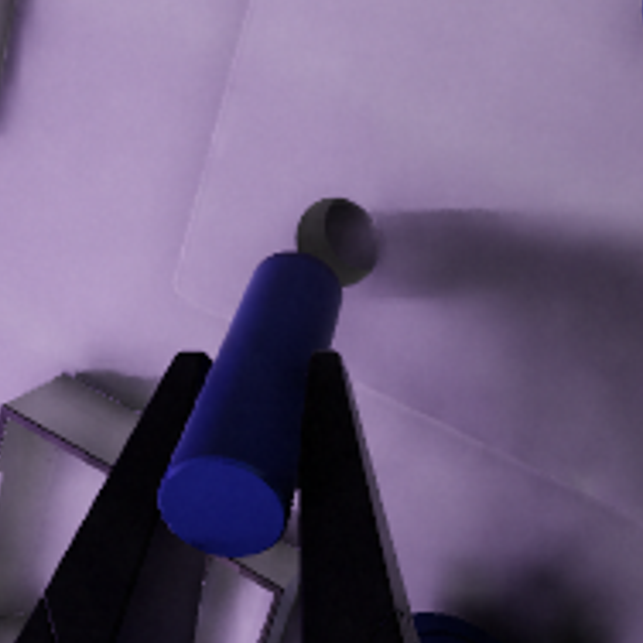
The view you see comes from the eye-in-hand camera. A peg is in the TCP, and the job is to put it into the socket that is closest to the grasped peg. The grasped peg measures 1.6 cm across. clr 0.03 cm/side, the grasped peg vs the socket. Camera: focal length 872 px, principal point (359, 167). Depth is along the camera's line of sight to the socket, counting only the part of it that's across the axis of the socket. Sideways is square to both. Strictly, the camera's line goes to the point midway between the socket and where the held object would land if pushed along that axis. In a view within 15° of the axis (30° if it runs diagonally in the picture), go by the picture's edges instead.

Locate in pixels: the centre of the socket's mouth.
(337, 242)

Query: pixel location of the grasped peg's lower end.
(296, 290)

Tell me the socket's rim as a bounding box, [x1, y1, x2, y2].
[296, 198, 379, 286]

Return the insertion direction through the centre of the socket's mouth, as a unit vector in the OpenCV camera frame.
[0.36, -0.13, 0.93]

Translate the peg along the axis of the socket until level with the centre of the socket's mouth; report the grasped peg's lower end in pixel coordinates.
(332, 268)

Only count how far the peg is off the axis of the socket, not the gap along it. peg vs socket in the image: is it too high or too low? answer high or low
low

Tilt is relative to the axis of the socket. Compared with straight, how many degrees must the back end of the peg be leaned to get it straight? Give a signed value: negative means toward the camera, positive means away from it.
+3°

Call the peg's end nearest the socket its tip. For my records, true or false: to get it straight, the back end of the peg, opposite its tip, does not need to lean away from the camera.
False

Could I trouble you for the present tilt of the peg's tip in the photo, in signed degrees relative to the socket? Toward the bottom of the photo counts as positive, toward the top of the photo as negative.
-21°

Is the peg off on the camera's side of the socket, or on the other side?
the other side

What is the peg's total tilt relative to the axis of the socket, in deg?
22
